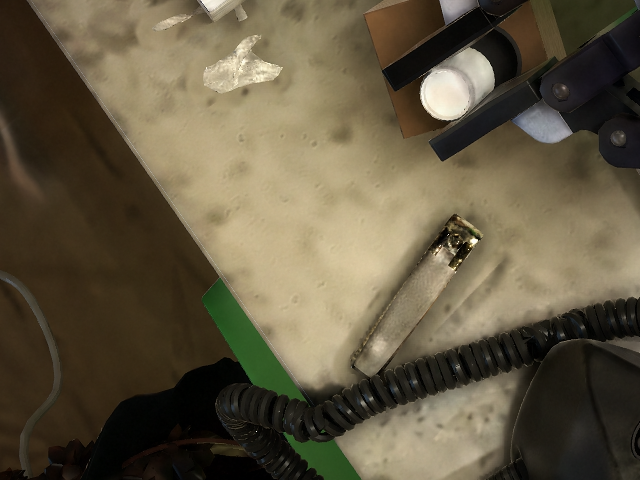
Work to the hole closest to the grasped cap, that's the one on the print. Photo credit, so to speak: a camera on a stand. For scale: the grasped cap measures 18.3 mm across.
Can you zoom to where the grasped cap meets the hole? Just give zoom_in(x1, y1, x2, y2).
zoom_in(390, 0, 540, 150)
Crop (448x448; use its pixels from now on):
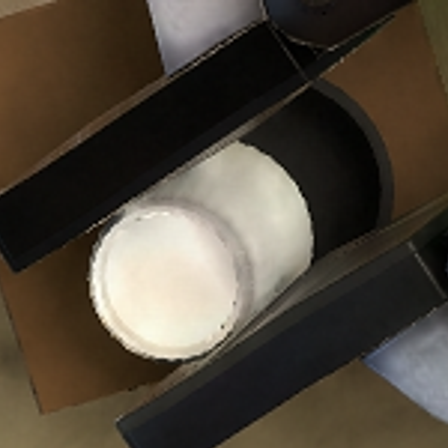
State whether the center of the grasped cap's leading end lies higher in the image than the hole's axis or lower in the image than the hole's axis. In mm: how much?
3.1 mm lower
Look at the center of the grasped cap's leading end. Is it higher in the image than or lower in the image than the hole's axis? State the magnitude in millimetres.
3.1 mm lower
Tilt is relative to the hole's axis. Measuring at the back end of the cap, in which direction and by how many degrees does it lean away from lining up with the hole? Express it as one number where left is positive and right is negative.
+1.7°
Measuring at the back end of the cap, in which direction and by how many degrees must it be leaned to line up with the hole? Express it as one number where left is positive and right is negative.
-1.7°
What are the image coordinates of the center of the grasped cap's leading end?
(221, 233)
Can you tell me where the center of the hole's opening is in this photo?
(277, 186)
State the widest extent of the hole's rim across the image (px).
214
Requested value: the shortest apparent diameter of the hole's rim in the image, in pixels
201
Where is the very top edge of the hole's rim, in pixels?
(280, 80)
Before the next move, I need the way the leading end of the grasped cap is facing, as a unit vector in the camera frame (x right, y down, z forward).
[0.32, -0.30, 0.90]
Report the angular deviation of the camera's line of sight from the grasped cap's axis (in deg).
19.4
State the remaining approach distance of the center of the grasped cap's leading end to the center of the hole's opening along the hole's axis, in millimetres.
7.9 mm
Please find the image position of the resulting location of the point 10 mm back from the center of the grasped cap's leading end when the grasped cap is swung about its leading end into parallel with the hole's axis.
(197, 256)
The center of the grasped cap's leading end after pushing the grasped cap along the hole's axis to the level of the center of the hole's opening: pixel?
(239, 216)
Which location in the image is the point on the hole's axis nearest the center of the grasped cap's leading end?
(259, 203)
